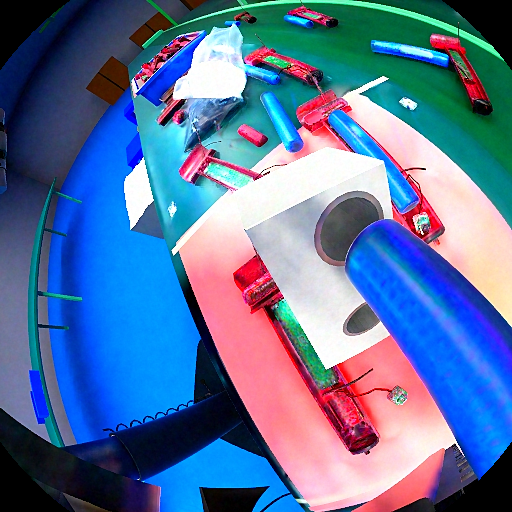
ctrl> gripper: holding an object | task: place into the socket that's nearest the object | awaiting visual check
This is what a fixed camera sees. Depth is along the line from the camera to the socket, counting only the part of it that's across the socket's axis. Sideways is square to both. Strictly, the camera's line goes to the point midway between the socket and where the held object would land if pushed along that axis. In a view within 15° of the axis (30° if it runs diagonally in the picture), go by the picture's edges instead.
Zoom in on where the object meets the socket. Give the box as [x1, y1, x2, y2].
[240, 120, 500, 380]
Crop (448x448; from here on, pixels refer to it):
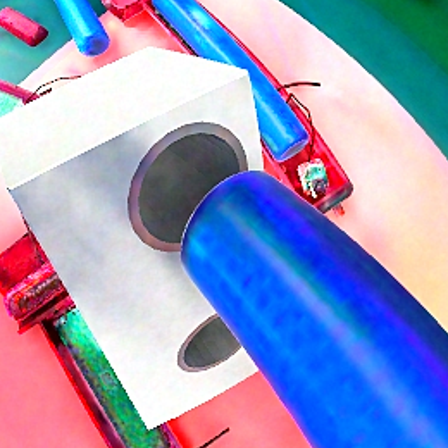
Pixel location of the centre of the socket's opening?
[192, 191]
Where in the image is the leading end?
[228, 223]
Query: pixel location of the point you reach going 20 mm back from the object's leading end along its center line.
[298, 294]
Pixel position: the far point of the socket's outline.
[223, 218]
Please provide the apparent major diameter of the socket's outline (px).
120
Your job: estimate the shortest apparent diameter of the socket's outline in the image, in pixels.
90
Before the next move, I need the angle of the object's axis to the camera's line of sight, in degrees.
55.4
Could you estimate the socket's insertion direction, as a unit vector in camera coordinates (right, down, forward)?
[-0.16, -0.52, 0.84]
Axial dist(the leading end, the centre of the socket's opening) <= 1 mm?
No
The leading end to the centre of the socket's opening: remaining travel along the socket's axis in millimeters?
14 mm
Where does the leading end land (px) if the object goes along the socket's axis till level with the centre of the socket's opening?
[191, 191]
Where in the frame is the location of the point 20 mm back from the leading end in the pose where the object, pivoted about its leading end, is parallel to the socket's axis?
[295, 290]
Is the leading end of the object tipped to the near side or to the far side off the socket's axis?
Near side
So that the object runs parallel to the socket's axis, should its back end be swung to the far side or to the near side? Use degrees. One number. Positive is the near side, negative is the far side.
6.1
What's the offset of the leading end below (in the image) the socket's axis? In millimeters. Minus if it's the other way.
0
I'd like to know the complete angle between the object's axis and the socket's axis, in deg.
6.1
